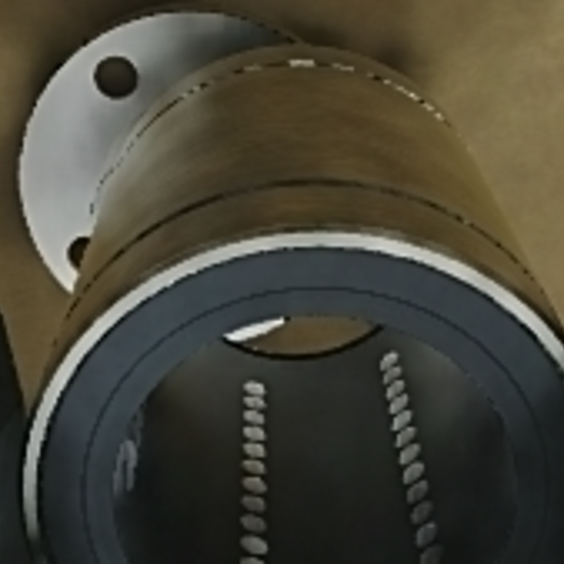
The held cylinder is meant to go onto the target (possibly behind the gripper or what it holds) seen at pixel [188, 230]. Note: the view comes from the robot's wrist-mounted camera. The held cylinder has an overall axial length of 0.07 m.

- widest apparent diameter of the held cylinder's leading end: 380 px
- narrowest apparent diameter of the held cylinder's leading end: 357 px
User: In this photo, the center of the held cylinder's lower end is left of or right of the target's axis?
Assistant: right
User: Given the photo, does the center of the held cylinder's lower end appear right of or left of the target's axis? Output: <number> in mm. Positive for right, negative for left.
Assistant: 14.6
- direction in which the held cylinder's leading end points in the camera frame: [0.00, -0.39, 0.92]
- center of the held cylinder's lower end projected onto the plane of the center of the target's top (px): [292, 208]
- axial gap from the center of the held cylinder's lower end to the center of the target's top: 10.2 mm
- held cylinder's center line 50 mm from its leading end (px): [307, 401]
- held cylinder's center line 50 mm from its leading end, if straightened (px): [307, 407]
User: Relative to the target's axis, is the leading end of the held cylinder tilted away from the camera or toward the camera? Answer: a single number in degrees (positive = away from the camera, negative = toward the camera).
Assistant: 1
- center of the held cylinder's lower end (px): [294, 233]
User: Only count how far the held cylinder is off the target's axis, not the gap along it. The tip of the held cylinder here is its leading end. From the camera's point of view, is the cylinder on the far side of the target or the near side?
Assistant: The near side
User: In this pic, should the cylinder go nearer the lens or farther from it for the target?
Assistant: Farther
